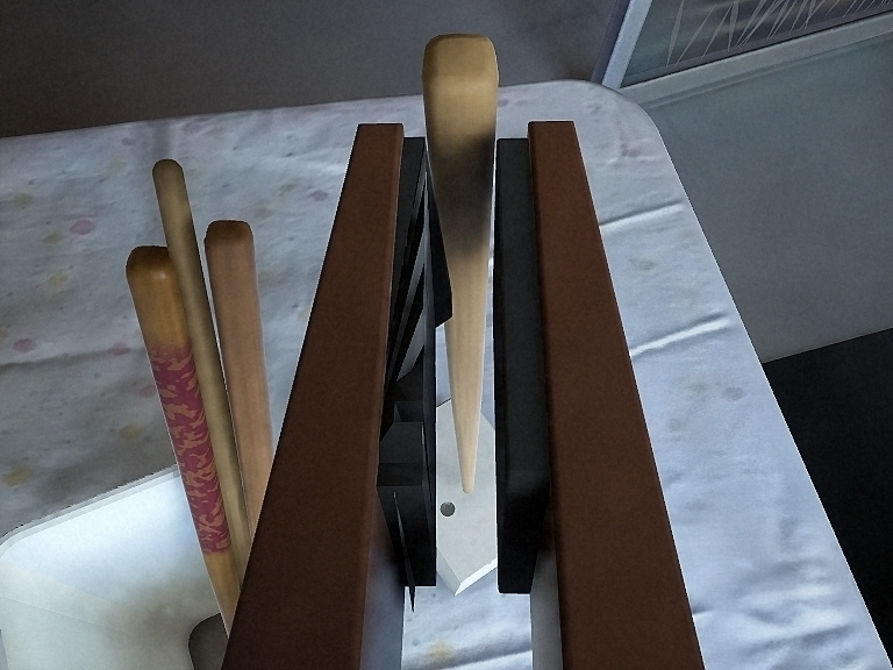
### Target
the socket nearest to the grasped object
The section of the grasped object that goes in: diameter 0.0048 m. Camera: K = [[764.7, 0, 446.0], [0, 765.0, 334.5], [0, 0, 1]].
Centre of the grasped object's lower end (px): [468, 488]
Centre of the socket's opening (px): [447, 509]
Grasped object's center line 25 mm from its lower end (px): [467, 478]
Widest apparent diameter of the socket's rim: 15 px
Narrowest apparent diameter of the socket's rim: 15 px
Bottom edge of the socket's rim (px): [447, 516]
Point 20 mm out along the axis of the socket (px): [451, 496]
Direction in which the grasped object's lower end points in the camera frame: [0.03, 0.35, 0.94]

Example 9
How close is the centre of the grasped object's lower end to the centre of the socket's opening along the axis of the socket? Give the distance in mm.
Hard to tell from nearly end-on: about 0 to 32 mm. A side view would settle it.
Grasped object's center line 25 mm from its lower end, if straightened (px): [474, 470]
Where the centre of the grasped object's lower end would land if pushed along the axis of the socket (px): [466, 492]

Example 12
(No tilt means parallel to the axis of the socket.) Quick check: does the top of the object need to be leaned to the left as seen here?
No.

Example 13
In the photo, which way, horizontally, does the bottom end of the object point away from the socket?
Right

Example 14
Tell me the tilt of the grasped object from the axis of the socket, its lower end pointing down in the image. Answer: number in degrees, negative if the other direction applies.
-6

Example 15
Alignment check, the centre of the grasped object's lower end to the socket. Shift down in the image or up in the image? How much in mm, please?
6.7 mm down

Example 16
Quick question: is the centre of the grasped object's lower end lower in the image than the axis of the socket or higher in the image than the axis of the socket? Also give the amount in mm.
6.7 mm higher
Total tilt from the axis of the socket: 8 deg
